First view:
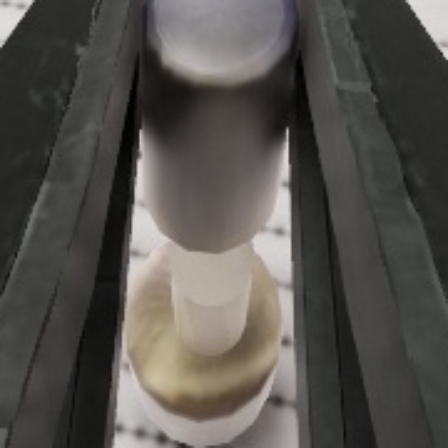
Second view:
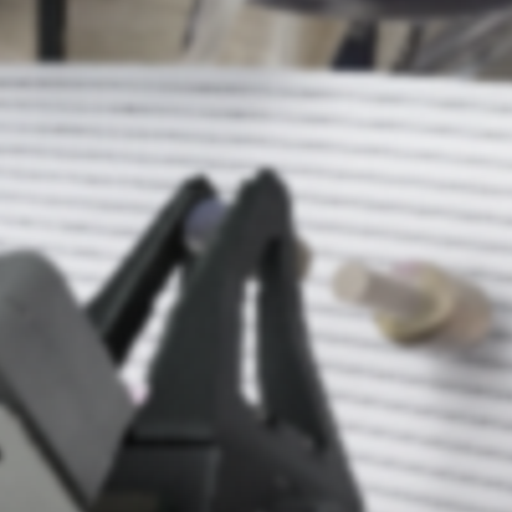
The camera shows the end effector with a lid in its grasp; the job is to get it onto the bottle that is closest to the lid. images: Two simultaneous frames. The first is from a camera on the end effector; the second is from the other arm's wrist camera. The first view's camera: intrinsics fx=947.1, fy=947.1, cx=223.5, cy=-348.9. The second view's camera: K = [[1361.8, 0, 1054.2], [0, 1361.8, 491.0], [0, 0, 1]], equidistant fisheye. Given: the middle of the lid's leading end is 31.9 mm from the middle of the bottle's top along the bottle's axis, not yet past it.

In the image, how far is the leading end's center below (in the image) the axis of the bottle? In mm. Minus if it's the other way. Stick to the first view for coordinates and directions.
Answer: 0

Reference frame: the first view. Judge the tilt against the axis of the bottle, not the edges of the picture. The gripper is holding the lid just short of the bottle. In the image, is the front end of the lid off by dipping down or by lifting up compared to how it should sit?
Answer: down

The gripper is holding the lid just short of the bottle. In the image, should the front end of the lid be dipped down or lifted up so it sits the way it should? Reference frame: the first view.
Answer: up
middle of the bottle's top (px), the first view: [211, 254]
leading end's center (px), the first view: [210, 181]
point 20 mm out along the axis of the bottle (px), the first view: [211, 210]
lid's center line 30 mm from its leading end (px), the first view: [218, 55]
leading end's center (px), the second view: [288, 263]
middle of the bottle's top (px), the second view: [349, 282]
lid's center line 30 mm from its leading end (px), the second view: [225, 234]
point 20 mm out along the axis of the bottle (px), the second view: [312, 270]
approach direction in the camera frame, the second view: [0.02, 0.02, 1.00]
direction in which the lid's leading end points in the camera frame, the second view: [-0.01, 0.08, 1.00]
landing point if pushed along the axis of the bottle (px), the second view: [348, 283]
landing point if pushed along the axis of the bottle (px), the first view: [210, 257]
